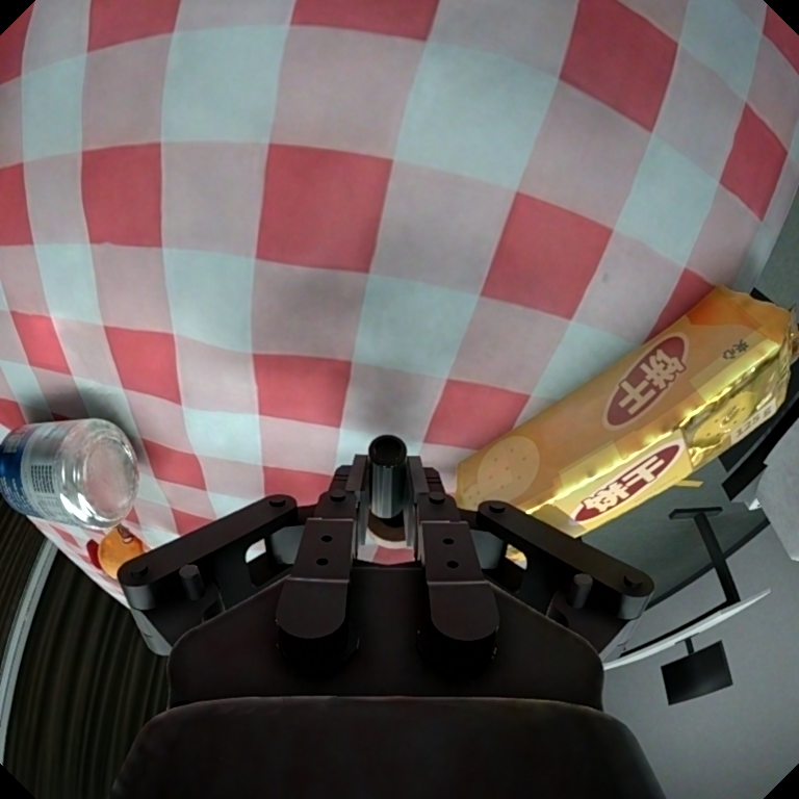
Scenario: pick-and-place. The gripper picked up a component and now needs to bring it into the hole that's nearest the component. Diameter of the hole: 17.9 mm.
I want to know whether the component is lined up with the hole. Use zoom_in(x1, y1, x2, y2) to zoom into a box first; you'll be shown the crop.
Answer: zoom_in(320, 450, 440, 570)
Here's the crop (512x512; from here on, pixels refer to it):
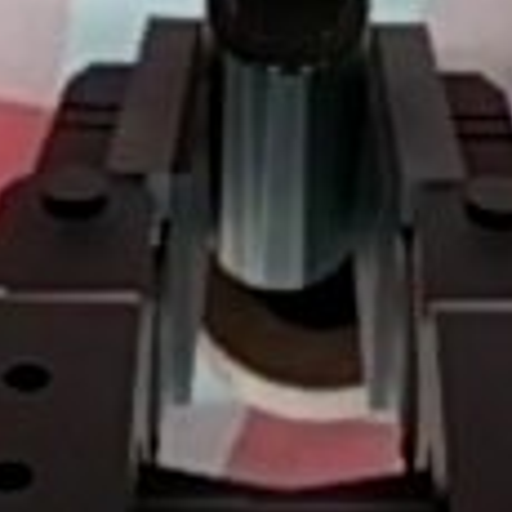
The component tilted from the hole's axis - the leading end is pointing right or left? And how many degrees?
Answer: Right, 1 degree
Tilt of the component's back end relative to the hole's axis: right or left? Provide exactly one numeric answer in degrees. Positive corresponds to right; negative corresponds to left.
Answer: -1
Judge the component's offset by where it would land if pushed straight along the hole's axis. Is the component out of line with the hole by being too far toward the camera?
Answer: Yes
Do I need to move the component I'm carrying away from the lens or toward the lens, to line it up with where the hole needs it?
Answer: I need to move it away from the lens.
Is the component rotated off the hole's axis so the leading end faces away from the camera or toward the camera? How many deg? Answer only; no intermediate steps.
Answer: Toward, 8 degrees
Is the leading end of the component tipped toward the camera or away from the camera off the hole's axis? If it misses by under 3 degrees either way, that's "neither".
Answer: Toward
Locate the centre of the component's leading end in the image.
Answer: (281, 221)
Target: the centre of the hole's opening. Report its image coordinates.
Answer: (321, 254)
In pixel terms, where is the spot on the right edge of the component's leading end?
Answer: (358, 226)
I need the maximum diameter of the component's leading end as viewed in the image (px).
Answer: 154 px
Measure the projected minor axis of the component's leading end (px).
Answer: 137 px
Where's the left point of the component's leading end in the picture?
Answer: (205, 214)
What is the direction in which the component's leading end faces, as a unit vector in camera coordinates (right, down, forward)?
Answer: [-0.04, 0.66, 0.75]
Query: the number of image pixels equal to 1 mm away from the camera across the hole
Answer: 8.3
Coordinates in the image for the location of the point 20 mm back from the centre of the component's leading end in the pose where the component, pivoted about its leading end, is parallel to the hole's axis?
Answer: (283, 160)
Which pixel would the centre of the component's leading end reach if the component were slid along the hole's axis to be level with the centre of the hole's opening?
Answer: (280, 259)
